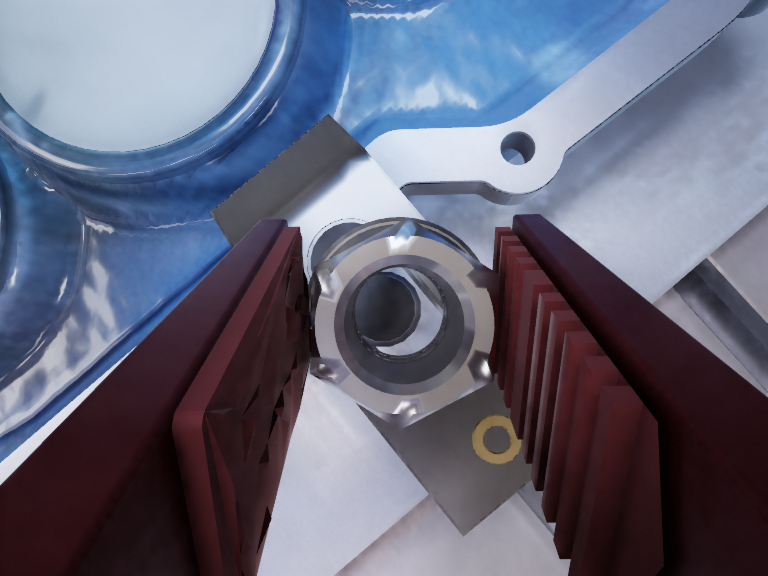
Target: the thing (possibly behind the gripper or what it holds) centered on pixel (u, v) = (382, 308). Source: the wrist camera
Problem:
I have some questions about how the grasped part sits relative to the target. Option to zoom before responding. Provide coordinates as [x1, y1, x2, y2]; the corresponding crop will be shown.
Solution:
[260, 170, 510, 420]
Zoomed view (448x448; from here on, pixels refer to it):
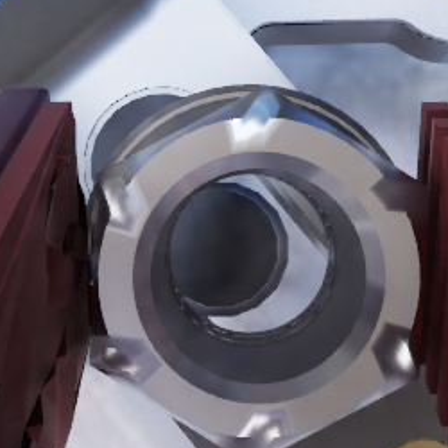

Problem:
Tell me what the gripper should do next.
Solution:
Swing the grasped part's rear end 3° to the left and 5° toward the top of the picture, pivoting on its leading end. Move the grasped part 3.5 mm to the left. Then slide it straight on.
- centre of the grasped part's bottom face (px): (249, 253)
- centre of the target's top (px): (218, 248)
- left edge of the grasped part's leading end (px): (82, 254)
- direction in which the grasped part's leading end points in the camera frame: [0.00, -0.02, 1.00]
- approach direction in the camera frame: [0.06, 0.07, 1.00]

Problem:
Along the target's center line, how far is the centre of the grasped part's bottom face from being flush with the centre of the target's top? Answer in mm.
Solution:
Hard to tell when looking along the axis: probably 2 to 13 mm. A side view would settle it.
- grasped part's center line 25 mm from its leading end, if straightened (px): (238, 245)
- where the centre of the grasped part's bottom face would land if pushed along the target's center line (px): (251, 255)
